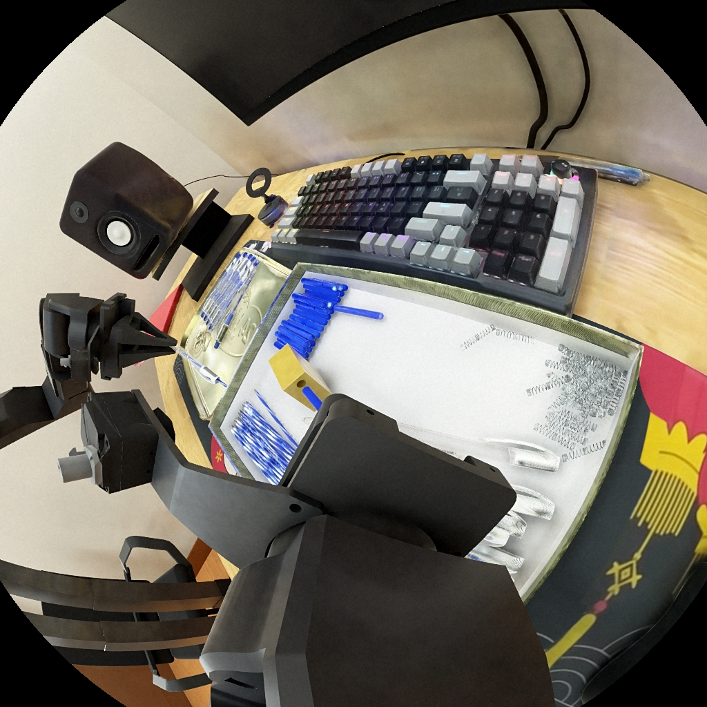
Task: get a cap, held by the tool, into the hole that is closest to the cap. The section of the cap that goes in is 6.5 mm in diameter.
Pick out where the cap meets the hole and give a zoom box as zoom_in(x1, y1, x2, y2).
zoom_in(260, 360, 360, 460)
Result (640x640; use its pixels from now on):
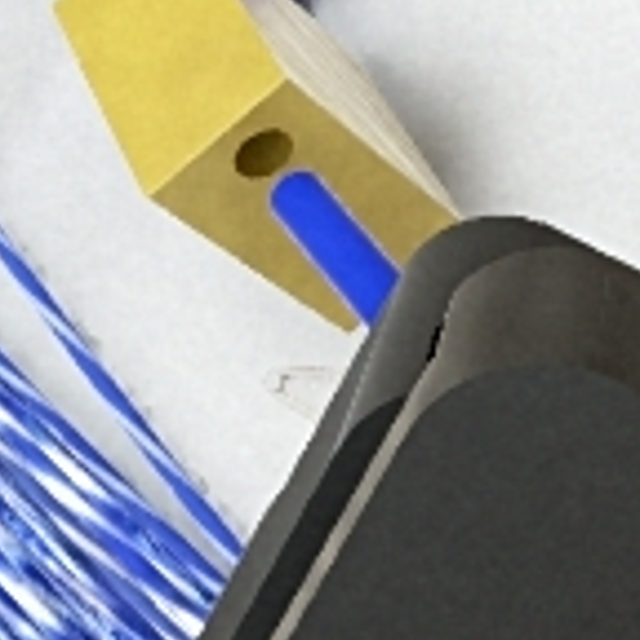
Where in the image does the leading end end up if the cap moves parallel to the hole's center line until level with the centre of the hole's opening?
(273, 158)
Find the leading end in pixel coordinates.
(294, 193)
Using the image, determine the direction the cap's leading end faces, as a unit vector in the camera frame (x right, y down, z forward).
[-0.57, -0.45, 0.69]
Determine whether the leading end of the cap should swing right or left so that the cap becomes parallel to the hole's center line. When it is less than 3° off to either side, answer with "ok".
right
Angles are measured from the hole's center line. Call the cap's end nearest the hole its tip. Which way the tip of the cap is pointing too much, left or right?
It points too much to the left.
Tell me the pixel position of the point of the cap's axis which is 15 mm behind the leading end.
(358, 268)
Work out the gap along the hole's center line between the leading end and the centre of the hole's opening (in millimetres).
6.2 mm
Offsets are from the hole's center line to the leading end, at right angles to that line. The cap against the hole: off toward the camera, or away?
away
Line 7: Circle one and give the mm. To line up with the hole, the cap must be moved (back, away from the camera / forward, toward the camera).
Forward, toward the camera, 1.4 mm
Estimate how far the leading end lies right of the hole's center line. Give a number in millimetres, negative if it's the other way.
+0.8
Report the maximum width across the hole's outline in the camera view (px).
64 px
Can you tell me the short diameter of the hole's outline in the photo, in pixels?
43 px
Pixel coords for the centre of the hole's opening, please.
(263, 154)
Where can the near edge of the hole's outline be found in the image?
(252, 135)
